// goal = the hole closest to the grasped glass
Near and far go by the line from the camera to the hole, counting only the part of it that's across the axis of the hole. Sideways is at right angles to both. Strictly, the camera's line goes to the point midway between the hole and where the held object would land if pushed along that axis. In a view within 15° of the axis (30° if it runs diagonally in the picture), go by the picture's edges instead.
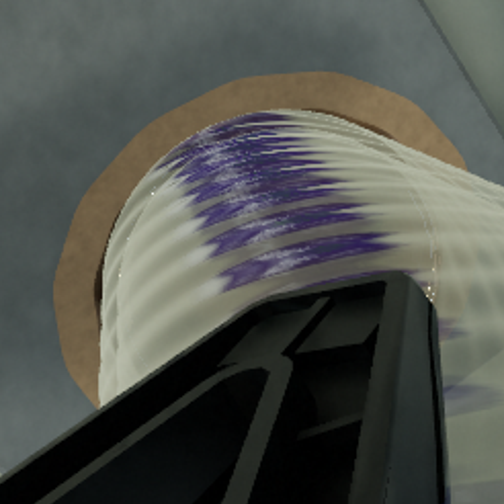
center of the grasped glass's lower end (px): (275, 276)
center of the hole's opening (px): (277, 279)
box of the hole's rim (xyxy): [96, 109, 446, 431]
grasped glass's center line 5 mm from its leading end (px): (282, 287)
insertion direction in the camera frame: [-0.31, -0.38, 0.87]
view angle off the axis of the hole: 35 deg
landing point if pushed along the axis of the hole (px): (266, 260)

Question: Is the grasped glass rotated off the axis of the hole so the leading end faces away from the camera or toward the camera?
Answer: away

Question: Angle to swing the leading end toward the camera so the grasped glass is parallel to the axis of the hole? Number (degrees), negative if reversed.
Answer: 12

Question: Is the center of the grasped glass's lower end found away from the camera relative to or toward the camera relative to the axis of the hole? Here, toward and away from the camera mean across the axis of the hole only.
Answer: toward

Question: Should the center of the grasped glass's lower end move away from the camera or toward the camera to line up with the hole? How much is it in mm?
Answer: 4.5 mm away
